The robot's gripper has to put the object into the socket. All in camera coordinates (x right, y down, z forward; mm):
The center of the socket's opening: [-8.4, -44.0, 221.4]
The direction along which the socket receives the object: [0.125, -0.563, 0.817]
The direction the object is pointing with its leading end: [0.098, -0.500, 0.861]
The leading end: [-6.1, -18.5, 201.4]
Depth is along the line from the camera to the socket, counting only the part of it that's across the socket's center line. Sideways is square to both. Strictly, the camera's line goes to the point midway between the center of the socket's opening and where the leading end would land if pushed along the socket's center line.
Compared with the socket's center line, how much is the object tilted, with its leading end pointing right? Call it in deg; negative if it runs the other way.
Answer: 0

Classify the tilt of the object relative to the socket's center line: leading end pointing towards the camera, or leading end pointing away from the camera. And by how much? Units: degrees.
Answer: away, 5°

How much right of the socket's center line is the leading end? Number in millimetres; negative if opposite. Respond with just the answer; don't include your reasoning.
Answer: 9

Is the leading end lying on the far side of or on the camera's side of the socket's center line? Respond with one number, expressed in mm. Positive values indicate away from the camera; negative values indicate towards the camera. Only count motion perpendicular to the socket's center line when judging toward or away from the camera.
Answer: 7
